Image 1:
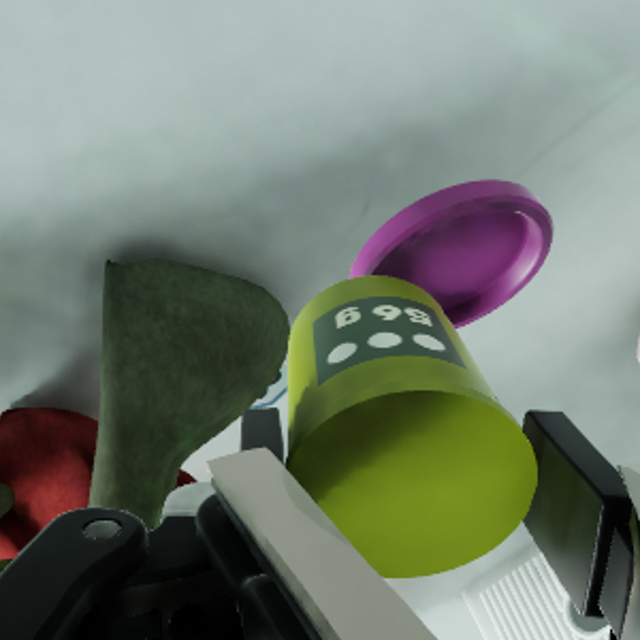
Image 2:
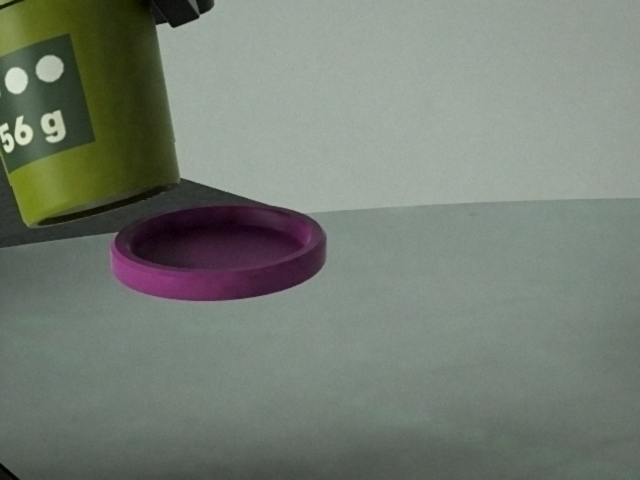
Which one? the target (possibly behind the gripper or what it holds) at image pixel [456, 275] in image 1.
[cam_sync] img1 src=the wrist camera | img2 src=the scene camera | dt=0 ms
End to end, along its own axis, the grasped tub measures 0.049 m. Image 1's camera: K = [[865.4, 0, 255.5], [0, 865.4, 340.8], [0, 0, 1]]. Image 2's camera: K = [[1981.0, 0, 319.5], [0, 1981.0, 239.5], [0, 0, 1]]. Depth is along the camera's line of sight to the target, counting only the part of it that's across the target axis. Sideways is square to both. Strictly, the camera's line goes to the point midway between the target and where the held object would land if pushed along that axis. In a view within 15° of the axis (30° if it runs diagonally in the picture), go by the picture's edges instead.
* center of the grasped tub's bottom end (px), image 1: [368, 342]
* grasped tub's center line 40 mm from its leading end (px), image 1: [391, 458]
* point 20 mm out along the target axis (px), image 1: [492, 342]
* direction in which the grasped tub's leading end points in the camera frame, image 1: [-0.01, -0.56, 0.83]
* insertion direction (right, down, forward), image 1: [-0.28, -0.79, 0.55]
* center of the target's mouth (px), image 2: [218, 236]
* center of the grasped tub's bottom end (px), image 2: [104, 205]
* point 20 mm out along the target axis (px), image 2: [214, 153]
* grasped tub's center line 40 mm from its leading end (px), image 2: [55, 38]
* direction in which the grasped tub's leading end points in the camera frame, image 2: [0.28, 0.96, -0.05]
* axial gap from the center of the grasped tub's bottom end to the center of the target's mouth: 9.6 mm
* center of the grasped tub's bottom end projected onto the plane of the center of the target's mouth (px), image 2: [107, 245]
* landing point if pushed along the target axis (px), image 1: [354, 310]
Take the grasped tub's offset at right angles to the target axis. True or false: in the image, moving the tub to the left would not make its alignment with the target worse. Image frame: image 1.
False
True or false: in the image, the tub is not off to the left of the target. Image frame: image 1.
False
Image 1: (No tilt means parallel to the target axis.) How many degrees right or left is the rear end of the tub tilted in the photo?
5° left.
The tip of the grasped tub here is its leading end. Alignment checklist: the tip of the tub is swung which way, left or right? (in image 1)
right
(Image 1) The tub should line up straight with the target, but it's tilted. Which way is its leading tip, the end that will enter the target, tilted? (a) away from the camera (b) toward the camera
a
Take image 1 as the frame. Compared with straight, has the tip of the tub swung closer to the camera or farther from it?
farther
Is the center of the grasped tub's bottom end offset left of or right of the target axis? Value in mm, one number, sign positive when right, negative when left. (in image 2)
-25.7
